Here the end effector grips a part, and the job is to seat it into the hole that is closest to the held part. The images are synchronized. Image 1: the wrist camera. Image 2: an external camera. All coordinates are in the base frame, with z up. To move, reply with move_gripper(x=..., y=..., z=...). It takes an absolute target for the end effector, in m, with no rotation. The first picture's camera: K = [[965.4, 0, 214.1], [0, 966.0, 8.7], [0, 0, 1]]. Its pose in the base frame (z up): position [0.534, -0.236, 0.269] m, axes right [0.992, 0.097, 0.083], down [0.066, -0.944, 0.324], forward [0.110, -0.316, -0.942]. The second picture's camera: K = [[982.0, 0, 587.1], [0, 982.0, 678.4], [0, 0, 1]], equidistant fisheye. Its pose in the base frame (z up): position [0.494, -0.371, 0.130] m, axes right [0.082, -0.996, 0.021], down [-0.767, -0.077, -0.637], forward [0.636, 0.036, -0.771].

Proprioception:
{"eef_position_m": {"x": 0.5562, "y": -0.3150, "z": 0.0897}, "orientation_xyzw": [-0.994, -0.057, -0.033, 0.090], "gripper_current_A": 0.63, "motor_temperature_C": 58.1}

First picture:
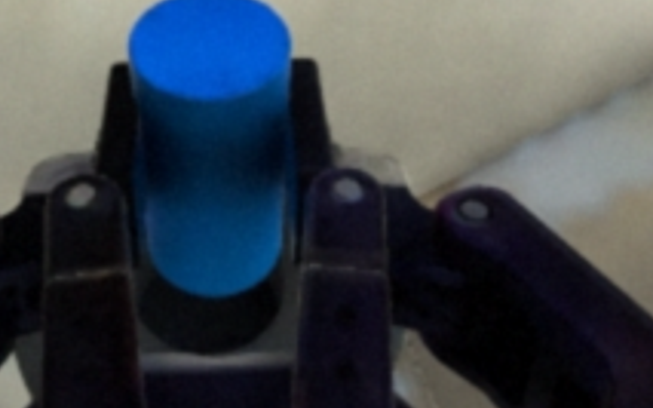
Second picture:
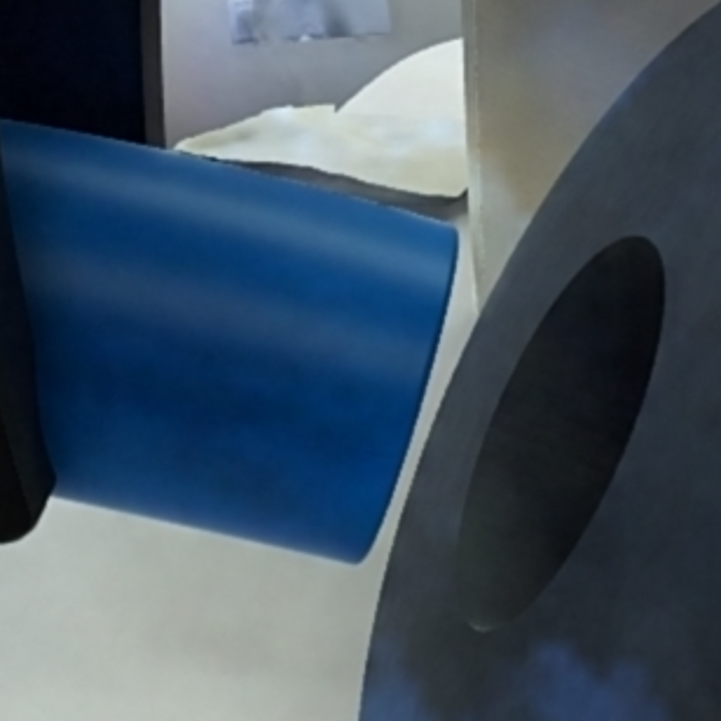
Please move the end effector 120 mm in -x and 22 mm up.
move_gripper(x=0.4362, y=-0.3150, z=0.1117)
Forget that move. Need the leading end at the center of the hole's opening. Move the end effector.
move_gripper(x=0.5558, y=-0.3268, z=0.0874)
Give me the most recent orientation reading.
[-0.994, -0.057, -0.033, 0.090]
